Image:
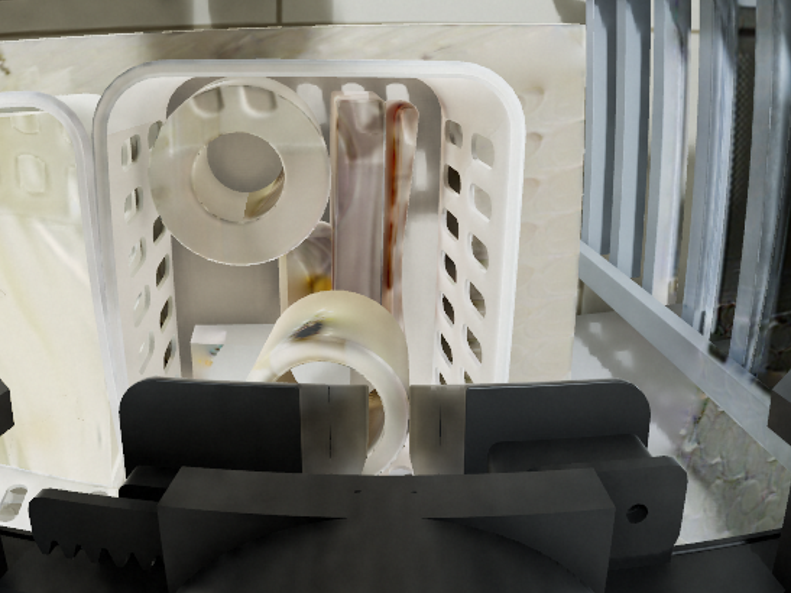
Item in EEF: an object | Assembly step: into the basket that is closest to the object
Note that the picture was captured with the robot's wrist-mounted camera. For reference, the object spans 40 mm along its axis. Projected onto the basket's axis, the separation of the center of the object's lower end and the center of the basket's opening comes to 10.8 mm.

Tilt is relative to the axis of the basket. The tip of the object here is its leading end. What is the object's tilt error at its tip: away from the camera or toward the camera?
The tip is off by 6° away from the camera.

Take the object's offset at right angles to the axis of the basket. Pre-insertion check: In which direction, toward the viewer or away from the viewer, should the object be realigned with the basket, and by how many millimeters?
Toward the viewer, 2 mm

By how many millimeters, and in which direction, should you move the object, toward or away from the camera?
2 mm toward the camera

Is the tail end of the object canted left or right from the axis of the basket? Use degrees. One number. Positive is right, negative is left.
-8

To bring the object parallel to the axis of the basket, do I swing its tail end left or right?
right
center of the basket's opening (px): [312, 337]
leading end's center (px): [337, 357]
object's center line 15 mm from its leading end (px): [333, 377]
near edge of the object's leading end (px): [330, 290]
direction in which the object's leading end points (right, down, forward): [0.03, -0.07, 1.00]
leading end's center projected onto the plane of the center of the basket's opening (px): [335, 341]
